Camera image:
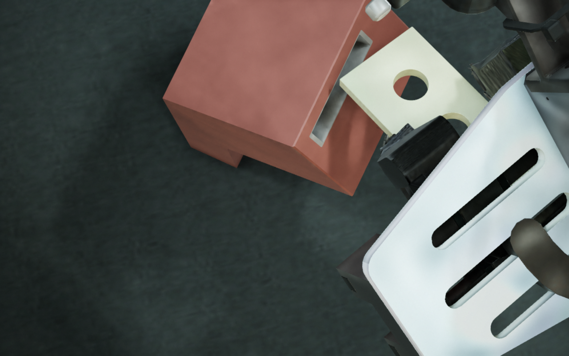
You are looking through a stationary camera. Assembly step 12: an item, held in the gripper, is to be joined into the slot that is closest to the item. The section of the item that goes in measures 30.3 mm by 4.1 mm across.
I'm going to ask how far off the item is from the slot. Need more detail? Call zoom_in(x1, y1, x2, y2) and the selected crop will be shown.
zoom_in(250, 0, 480, 230)
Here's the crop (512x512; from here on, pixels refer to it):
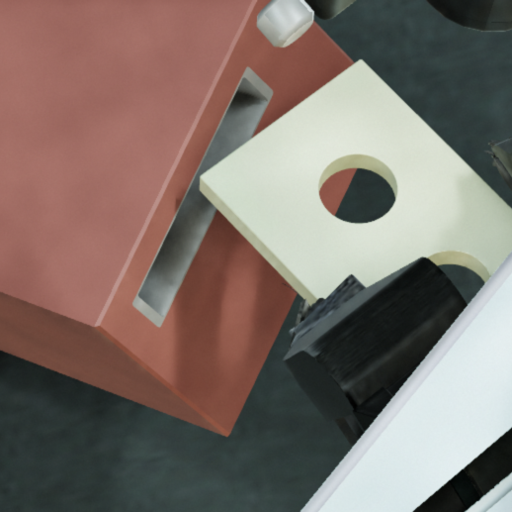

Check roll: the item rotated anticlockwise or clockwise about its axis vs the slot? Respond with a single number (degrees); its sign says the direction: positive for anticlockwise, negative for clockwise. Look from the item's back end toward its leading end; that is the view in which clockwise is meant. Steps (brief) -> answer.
Across its leading end, its midline runs from (198, 183) to (360, 64)
Matched to the slot, that would run from (202, 197) to (356, 49)
So it's rolled about 20° clockwise
Answer: -20

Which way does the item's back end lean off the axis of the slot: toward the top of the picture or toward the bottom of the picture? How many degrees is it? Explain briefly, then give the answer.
Leading end at (279, 123)
20 mm back along its center line: (373, 219)
If it were straight, that would be at (397, 163)
The difference has a component of 60.5 px toward the bottom of the picture
At about 7.18 px/mm, that's 60.5 / 7.18 = 8.4 mm
Its back end leans asin(8.4 / 20) = 25° that way, so its leading end points toward the top of the picture
Answer: down, 25°

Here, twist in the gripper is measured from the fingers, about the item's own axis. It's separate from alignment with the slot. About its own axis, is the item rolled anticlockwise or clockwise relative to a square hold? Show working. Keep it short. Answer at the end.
Across its leading end, its midline runs from (198, 183) to (360, 64)
Square in the fingers, that would run from (198, 186) to (360, 61)
So it's rolled about 3° clockwise
Answer: clockwise

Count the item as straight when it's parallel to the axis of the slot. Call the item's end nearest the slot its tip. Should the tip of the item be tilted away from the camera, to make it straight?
Yes

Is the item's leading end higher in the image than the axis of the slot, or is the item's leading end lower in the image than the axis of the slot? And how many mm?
higher, 13.4 mm

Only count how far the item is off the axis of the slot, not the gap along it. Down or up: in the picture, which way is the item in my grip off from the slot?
up

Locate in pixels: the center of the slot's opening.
(203, 197)

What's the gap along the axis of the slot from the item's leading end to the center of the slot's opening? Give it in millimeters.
8.5 mm

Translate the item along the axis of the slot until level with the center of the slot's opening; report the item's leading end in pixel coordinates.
(231, 106)

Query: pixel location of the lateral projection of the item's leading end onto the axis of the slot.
(252, 214)
